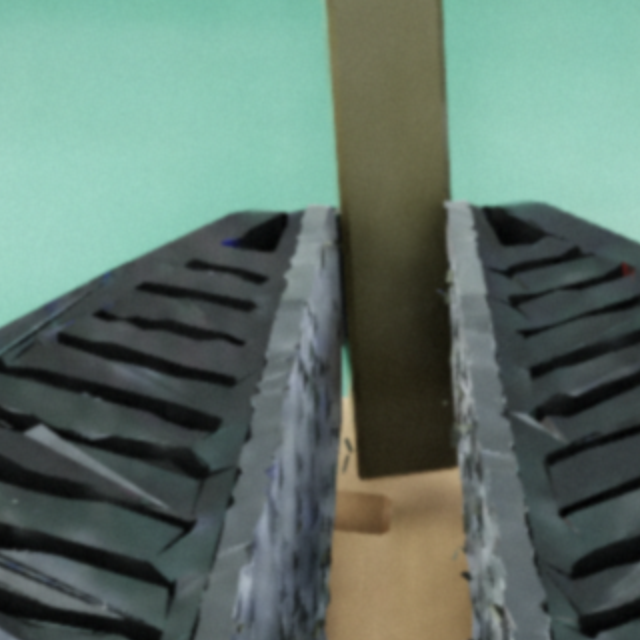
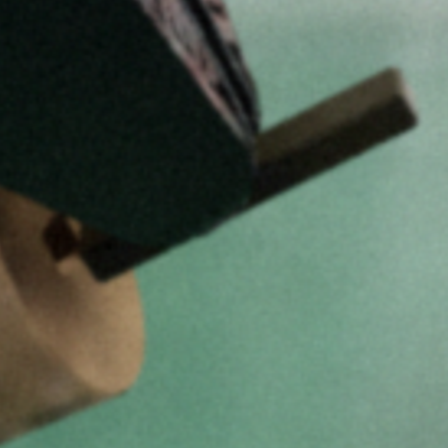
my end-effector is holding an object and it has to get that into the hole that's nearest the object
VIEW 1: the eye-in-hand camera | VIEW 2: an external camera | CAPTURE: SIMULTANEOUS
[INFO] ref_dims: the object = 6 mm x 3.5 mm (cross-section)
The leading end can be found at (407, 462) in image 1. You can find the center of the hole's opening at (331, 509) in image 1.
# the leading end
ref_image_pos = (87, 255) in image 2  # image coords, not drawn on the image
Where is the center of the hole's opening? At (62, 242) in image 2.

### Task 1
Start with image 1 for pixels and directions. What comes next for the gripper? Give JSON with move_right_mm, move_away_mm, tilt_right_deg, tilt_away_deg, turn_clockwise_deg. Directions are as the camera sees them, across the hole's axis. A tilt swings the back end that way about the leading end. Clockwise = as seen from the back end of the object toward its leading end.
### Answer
{"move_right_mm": -4.0, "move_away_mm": -0.8, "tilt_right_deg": 9, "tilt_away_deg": 2, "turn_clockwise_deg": 12}
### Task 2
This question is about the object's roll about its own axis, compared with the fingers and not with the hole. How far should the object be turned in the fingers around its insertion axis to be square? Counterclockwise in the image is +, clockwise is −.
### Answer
-10°
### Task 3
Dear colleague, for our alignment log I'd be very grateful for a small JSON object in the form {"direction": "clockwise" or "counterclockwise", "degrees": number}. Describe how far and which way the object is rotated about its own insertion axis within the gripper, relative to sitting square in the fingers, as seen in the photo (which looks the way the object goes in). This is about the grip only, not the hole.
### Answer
{"direction": "counterclockwise", "degrees": 10}
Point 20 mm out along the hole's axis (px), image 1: (364, 185)
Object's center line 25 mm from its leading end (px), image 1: (383, 47)
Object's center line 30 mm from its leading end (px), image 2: (408, 93)
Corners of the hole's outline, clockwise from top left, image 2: (60, 206), (83, 249), (65, 279), (40, 235)
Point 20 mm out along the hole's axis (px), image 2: (272, 154)
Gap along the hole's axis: 3.1 mm
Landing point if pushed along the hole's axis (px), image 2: (55, 268)
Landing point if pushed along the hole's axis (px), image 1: (401, 509)
